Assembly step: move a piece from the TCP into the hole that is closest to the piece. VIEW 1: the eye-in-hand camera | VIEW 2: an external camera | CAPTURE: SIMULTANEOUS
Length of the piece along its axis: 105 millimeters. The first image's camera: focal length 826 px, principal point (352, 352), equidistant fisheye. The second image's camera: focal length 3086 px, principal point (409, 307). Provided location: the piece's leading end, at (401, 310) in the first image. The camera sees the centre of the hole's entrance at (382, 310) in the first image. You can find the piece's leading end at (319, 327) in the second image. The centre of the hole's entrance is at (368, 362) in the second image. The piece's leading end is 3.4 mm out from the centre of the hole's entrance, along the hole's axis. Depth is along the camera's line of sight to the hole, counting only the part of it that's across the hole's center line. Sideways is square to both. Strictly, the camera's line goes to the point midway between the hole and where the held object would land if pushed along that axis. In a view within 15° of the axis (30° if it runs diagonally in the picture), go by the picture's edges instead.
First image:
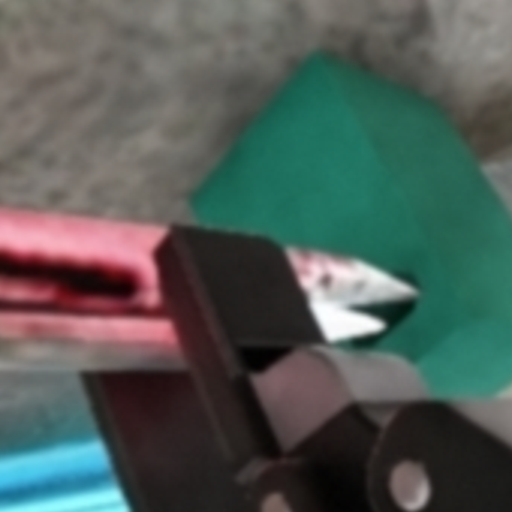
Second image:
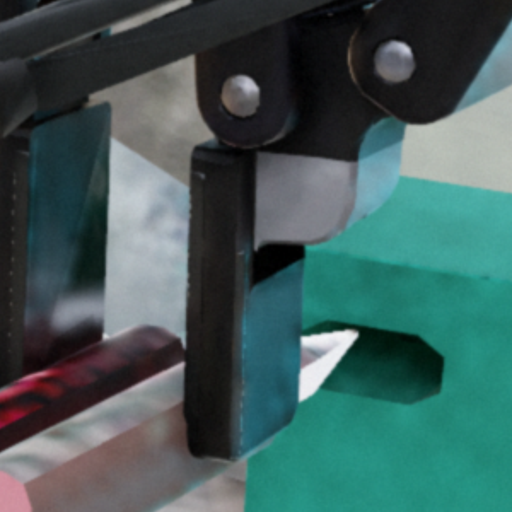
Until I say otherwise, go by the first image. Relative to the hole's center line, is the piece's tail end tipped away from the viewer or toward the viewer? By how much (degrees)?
Toward, 0.4°
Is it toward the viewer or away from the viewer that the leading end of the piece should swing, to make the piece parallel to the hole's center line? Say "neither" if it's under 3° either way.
neither
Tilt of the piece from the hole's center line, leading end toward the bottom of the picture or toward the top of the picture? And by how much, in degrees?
Up, 0.6°
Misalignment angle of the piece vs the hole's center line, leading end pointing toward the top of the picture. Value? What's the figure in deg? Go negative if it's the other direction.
0.6
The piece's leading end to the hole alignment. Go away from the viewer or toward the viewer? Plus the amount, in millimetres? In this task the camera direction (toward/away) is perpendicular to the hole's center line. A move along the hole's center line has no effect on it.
Away, 7.9 mm
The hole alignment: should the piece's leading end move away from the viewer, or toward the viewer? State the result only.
Away
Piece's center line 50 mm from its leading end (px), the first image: (211, 294)
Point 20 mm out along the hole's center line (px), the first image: (317, 304)
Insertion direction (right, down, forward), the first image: [0.66, 0.02, 0.75]
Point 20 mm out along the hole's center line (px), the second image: (310, 396)
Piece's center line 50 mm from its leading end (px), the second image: (159, 410)
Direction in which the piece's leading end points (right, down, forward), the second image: [0.37, -0.20, 0.91]
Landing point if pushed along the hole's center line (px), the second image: (329, 321)
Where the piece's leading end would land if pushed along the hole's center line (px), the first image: (411, 311)
